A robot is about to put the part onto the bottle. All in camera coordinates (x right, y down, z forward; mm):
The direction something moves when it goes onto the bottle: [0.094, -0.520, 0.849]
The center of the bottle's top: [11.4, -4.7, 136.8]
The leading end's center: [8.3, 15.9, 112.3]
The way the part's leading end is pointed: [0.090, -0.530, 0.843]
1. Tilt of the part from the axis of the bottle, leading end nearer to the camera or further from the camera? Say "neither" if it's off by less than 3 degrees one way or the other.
neither

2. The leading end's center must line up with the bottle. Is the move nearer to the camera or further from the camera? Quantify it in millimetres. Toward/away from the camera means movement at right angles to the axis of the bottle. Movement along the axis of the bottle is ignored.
nearer, 4.8 mm

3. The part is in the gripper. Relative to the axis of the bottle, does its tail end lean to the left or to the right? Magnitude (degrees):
right, 0.2 degrees
